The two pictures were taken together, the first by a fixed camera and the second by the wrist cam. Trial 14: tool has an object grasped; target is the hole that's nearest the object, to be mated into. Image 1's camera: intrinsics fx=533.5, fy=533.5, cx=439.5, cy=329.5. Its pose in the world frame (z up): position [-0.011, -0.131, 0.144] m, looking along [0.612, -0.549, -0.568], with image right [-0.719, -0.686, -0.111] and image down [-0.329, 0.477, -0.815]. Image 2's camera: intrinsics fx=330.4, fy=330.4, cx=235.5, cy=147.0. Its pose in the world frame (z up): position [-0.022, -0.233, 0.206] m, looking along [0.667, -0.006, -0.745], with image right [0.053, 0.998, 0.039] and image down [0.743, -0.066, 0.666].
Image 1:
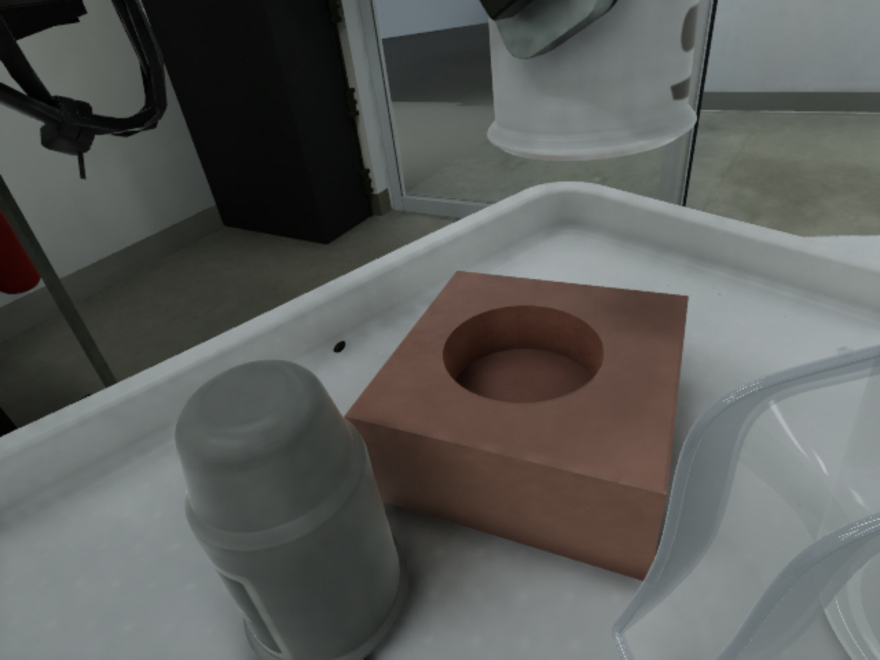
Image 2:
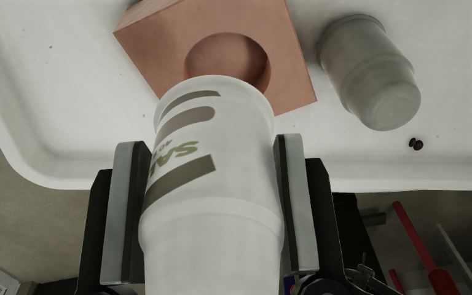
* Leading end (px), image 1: [586, 133]
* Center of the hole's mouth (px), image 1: [521, 348]
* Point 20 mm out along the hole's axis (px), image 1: [519, 293]
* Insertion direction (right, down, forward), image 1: [0.11, 0.82, 0.57]
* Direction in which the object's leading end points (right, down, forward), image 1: [0.13, 0.83, 0.55]
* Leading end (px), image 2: [214, 124]
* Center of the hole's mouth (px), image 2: [227, 75]
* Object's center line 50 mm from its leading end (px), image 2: [213, 243]
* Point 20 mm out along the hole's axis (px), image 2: [227, 94]
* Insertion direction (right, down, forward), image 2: [-0.04, -0.67, 0.74]
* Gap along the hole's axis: 66 mm
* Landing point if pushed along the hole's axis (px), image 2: [215, 47]
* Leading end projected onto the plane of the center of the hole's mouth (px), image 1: [576, 360]

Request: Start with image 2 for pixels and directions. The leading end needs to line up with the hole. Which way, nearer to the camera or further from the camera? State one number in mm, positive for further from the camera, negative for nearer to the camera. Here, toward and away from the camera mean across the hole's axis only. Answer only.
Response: 16

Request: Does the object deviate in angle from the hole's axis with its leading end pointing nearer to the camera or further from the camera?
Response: Nearer

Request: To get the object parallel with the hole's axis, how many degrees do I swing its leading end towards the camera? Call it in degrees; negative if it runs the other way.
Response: -2

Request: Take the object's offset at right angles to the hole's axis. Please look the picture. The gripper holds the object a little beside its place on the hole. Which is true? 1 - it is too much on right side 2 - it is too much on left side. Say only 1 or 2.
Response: 2

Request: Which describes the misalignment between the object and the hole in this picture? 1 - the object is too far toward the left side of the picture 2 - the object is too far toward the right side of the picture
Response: 1

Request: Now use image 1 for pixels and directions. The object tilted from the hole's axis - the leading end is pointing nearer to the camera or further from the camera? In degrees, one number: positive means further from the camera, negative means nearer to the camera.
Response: -1

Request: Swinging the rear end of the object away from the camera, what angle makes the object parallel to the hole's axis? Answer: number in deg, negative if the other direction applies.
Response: -1
